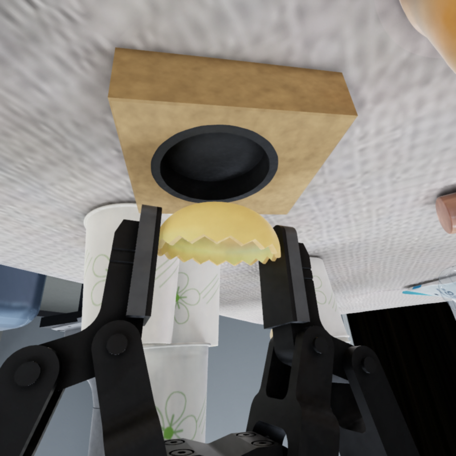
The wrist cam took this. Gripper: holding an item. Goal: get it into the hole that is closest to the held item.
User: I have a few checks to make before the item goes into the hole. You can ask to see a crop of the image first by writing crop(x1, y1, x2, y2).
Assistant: crop(120, 80, 340, 300)
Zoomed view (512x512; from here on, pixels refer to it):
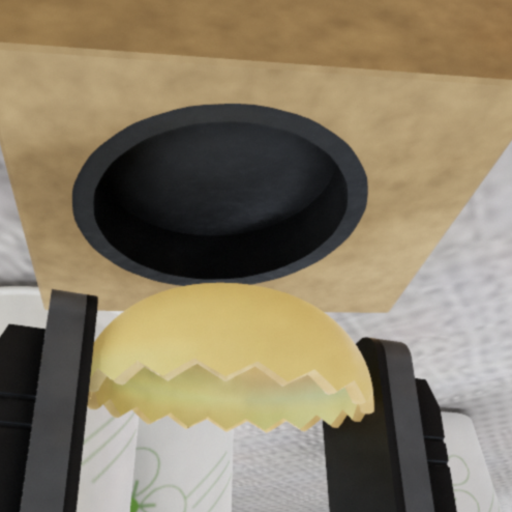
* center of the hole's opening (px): (222, 214)
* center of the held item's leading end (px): (232, 302)
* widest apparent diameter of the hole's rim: 254 px
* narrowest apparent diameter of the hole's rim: 157 px
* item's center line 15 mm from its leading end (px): (227, 389)
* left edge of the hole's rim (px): (96, 222)
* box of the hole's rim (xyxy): [93, 122, 347, 279]
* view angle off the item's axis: 70.5°
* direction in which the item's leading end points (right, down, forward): [0.04, -0.96, 0.28]
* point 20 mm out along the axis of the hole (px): (228, 310)
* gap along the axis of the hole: 18.8 mm
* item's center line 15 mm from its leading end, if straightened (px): (238, 385)
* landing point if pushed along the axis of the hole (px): (225, 212)

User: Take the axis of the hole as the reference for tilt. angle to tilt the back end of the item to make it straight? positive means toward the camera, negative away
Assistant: +9.2°

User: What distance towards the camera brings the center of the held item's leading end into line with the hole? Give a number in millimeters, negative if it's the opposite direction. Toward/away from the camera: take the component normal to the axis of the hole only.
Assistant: -0.4

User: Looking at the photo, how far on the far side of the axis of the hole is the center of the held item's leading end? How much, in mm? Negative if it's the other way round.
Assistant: -0.4

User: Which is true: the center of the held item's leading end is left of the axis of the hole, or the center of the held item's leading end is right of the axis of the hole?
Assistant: right

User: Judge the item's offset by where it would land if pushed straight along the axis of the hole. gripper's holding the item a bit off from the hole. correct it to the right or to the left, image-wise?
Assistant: to the left

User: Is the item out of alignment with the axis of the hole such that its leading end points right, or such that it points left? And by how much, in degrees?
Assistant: right, 6.8°

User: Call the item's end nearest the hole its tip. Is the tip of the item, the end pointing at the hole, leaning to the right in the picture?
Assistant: Yes
